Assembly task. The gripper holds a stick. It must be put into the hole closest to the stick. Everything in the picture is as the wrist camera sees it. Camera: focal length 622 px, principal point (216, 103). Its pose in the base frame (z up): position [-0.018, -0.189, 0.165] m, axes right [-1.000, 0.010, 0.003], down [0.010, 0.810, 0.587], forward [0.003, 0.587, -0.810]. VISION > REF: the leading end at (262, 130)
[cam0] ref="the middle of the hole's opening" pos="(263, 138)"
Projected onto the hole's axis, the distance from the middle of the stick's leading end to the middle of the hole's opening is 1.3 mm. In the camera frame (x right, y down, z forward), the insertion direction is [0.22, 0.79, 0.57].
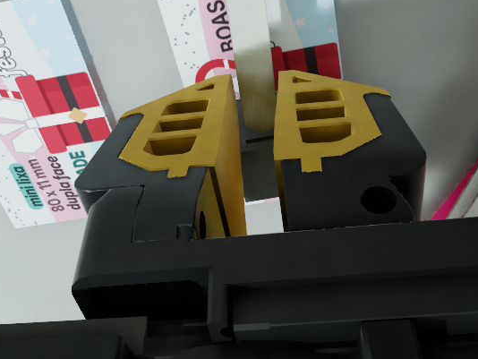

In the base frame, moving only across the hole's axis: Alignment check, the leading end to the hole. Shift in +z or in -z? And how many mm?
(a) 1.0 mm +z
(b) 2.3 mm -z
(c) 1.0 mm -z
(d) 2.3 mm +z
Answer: d
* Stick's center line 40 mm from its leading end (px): (246, 8)

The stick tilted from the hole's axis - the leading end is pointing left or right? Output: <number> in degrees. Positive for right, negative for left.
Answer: -4

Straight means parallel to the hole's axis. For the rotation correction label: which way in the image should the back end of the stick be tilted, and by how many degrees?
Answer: Left, 4°

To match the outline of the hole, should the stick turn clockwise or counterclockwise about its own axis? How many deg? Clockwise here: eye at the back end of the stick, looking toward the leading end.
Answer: 0°

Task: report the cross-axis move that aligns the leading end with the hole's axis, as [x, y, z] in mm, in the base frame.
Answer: [0.0, 0.0, 2.3]
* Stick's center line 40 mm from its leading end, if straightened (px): (235, 11)

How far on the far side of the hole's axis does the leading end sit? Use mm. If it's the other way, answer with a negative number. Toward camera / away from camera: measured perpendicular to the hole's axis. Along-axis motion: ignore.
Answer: 2.3

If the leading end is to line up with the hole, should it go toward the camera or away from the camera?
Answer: Toward
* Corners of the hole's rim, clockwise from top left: (245, 140), (281, 133), (282, 137), (245, 144)
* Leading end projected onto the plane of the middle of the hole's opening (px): (263, 133)
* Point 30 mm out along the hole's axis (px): (244, 52)
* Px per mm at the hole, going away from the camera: 2.2

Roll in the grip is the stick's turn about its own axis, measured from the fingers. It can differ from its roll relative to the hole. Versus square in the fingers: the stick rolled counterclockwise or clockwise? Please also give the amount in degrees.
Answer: Counterclockwise, 3°

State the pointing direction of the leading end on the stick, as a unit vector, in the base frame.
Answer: [-0.13, 0.99, 0.02]
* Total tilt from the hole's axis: 4°
